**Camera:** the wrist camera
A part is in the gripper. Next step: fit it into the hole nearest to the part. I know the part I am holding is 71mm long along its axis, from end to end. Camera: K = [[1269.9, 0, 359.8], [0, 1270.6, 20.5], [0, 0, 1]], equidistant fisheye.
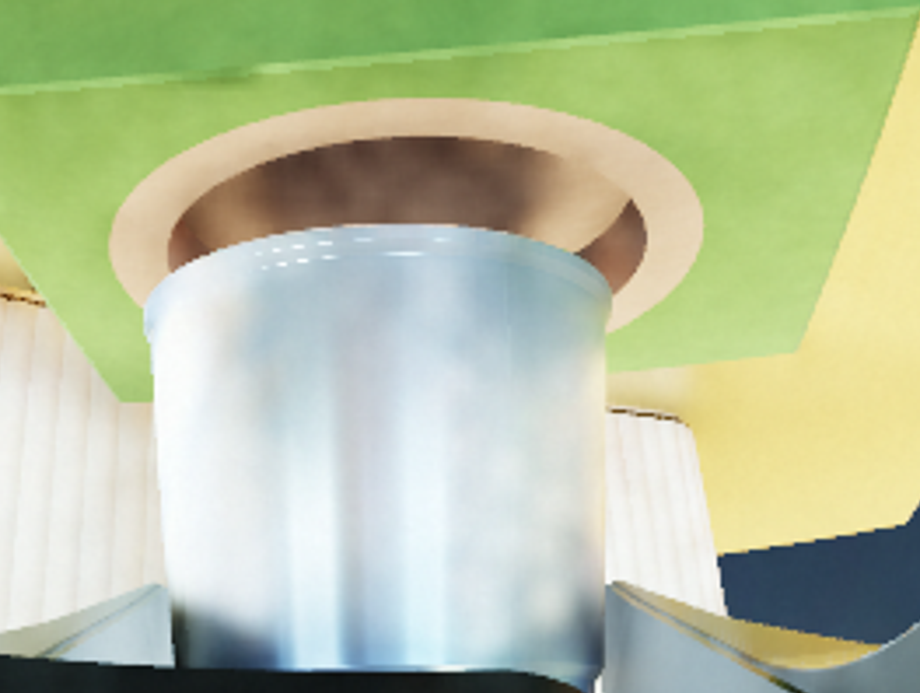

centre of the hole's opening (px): (407,265)
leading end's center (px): (377,317)
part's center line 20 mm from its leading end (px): (382,451)

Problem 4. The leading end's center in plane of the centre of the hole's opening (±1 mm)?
no
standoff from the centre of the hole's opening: 10 mm
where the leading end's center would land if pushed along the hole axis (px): (376,255)
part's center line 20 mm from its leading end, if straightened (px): (380,448)

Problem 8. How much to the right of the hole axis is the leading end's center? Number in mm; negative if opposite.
-4

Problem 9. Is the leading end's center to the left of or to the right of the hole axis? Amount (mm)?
left, 4 mm

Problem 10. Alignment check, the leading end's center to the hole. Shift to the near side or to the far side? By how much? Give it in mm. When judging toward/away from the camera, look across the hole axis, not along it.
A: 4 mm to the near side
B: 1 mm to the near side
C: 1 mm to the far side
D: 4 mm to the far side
D

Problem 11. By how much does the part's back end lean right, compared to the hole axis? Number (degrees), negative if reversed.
1

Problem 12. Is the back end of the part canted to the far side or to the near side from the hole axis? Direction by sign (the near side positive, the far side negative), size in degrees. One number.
-5

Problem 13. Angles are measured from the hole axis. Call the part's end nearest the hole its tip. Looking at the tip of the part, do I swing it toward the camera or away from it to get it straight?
Away
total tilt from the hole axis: 5 deg
